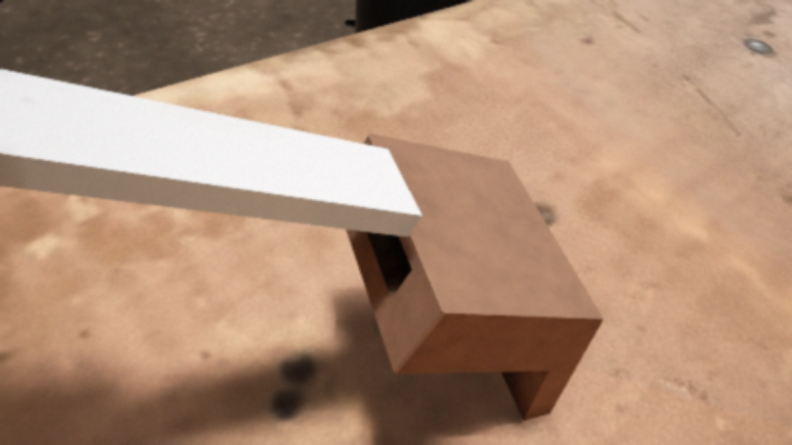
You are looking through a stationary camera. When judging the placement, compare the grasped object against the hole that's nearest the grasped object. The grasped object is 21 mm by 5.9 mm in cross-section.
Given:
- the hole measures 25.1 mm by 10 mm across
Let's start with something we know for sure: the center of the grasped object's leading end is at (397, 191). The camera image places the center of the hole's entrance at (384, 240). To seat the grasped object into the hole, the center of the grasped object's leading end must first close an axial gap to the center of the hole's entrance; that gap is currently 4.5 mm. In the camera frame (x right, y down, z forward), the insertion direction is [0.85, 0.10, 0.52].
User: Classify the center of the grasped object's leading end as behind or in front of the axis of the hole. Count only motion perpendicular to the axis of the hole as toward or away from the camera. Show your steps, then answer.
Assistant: Leading end at (397, 191), hole at (384, 240)
Gap along the axis ≈ 4.5 mm
Pushed straight in, it lands at (415, 194)
Its miss has a component of 24.9 px toward the viewer
Scale that way ≈ 2.42 px/mm
Offset = 24.9 / 2.42 = 10.3 mm
Answer: In front

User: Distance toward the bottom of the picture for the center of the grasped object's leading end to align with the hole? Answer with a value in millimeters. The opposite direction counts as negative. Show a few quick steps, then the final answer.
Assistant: Leading end at (397, 191), hole at (384, 240)
Gap along the axis ≈ 4.5 mm
Pushed straight in, it lands at (415, 194)
Its miss has a component of 50.2 px toward the top of the picture
Scale that way ≈ 4.6 px/mm
Offset = 50.2 / 4.6 = 10.9 mm
Answer: 10.9
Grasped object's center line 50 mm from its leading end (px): (146, 149)
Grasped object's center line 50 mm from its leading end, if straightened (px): (144, 153)
